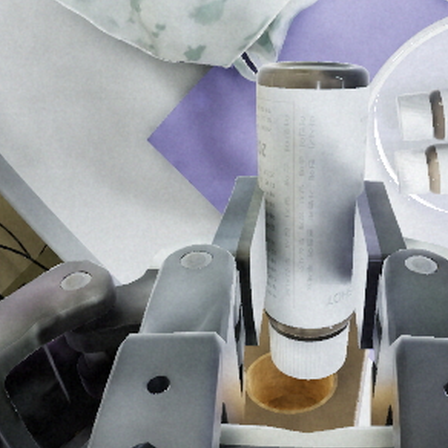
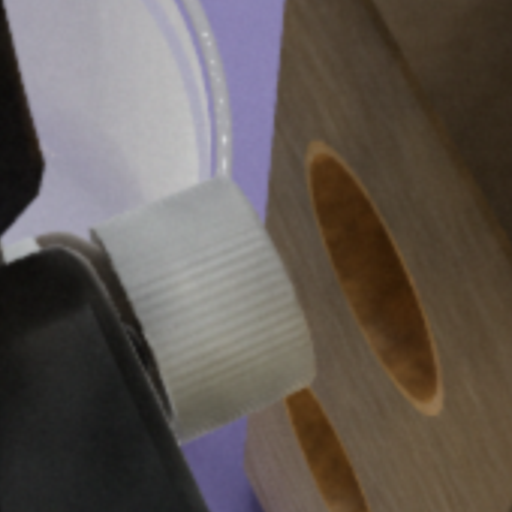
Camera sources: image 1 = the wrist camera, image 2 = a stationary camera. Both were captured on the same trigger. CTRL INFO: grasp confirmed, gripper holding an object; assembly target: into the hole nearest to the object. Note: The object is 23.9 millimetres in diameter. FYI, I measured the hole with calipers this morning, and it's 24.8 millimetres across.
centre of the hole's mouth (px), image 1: [290, 378]
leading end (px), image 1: [308, 355]
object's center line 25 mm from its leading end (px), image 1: [309, 279]
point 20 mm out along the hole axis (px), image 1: [288, 325]
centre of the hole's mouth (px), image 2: [371, 278]
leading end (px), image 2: [270, 277]
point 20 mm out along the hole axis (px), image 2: [171, 367]
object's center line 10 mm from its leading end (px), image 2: [170, 320]
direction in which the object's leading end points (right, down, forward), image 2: [0.90, -0.38, 0.19]
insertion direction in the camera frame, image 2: [0.90, -0.38, 0.23]
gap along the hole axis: 8 mm
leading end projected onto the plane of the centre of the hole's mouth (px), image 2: [346, 243]
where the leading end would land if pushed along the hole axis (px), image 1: [308, 375]
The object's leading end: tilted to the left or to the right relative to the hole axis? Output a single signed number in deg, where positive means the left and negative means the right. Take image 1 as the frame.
+1
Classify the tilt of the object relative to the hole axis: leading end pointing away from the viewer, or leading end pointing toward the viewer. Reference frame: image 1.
toward
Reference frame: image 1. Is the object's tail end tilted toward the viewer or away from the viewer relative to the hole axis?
away
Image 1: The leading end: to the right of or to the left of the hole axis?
right
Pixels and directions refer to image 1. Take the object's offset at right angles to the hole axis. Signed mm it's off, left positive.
-5 mm
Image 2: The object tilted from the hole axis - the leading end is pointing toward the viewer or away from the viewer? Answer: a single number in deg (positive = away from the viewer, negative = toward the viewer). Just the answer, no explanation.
-2
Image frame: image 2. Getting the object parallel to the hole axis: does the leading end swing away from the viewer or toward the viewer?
away
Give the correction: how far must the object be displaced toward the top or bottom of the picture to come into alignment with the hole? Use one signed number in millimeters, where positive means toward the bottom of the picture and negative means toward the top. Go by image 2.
+4 mm
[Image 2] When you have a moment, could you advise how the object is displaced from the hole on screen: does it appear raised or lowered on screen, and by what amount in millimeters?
Raised, 4 mm
